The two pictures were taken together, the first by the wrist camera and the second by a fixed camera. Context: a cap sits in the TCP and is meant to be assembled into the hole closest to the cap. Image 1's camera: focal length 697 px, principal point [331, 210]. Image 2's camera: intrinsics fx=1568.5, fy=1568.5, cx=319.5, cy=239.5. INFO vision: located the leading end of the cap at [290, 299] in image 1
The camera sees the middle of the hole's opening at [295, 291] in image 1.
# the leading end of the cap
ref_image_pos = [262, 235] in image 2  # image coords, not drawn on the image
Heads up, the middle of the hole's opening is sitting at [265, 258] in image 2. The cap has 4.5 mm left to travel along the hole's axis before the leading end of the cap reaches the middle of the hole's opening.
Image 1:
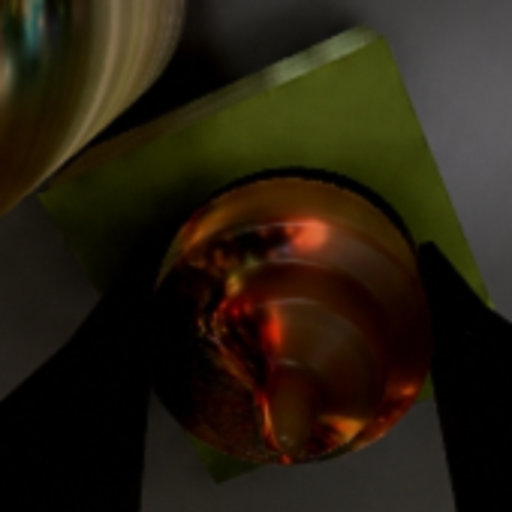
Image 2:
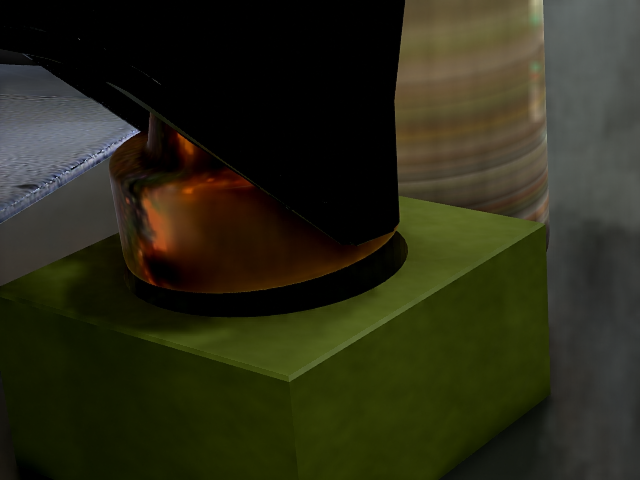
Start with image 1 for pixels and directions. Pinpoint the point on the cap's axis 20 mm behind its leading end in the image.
[289, 350]

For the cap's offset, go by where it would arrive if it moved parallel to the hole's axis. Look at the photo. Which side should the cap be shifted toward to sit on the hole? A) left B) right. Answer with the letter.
B

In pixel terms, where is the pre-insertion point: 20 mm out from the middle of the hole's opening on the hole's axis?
[297, 334]

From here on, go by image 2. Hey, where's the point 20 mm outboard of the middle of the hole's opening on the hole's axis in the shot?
[256, 166]

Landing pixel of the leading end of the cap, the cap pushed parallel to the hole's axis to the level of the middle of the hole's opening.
[264, 256]

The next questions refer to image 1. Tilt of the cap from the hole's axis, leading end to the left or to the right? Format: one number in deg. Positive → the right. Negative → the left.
1

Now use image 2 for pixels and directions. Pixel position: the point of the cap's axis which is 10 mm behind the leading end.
[255, 190]

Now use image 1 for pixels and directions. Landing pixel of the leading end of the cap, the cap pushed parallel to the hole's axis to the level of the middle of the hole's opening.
[290, 290]

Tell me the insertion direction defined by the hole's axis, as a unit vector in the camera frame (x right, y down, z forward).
[-0.06, -0.32, 0.94]

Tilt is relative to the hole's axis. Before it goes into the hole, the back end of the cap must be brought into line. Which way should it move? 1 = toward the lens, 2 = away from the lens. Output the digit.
1
